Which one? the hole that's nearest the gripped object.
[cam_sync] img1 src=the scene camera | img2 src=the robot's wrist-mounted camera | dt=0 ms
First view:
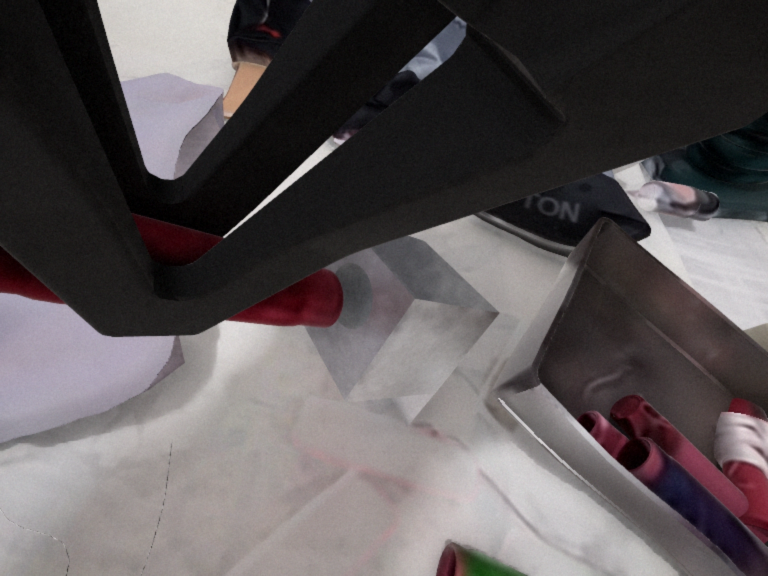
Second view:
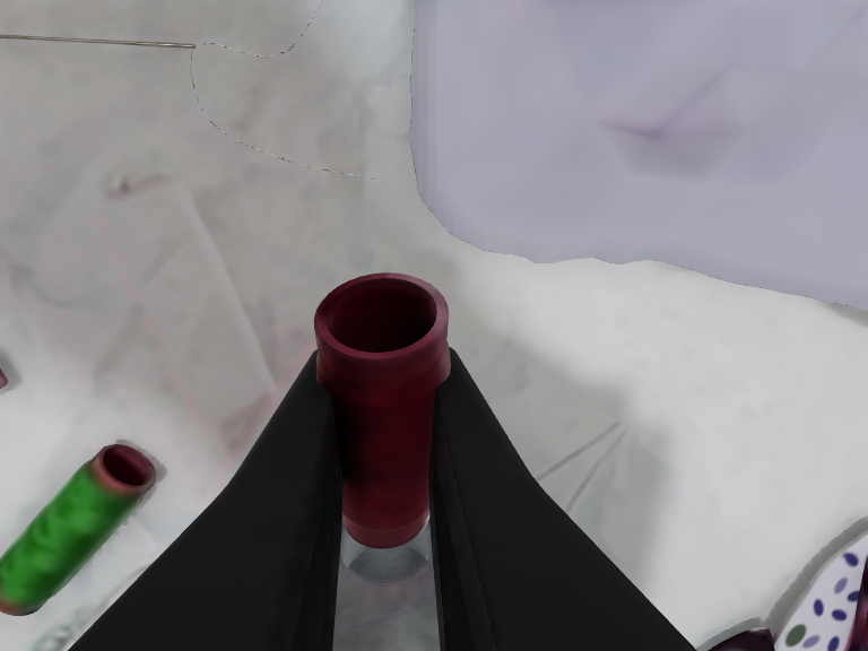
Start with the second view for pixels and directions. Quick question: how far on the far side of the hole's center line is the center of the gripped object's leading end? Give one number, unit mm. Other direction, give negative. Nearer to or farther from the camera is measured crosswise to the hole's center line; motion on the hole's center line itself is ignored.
+2.1
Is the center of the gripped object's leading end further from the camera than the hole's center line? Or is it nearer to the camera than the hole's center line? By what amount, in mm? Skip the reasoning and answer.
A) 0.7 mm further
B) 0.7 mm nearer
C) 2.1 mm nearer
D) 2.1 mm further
D
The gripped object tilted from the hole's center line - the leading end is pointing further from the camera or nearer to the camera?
Further
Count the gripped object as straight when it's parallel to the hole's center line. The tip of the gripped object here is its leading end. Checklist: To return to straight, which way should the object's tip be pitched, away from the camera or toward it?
The tip should be pitched 4° toward the camera.
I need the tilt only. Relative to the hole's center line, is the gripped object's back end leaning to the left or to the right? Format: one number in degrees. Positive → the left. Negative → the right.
+1
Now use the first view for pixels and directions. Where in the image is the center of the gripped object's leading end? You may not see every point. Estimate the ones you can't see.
(324,297)
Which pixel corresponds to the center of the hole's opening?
(350,295)
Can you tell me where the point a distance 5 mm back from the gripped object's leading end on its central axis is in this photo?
(306,294)
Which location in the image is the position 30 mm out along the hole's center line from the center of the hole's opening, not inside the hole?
(224,276)
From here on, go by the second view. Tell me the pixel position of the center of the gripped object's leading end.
(387,513)
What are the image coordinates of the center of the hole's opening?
(387,540)
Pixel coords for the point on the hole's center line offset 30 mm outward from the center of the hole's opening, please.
(388,452)
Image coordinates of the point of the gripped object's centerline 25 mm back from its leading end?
(385,447)
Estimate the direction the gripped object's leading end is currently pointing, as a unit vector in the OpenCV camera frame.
[-0.04, 0.59, 0.81]
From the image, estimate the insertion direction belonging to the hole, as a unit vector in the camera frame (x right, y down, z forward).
[-0.05, 0.65, 0.76]
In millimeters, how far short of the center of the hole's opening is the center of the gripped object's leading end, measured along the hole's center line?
6.2 mm
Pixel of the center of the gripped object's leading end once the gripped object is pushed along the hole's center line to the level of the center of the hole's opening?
(387,529)
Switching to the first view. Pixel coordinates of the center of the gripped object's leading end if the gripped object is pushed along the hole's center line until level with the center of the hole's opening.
(345,300)
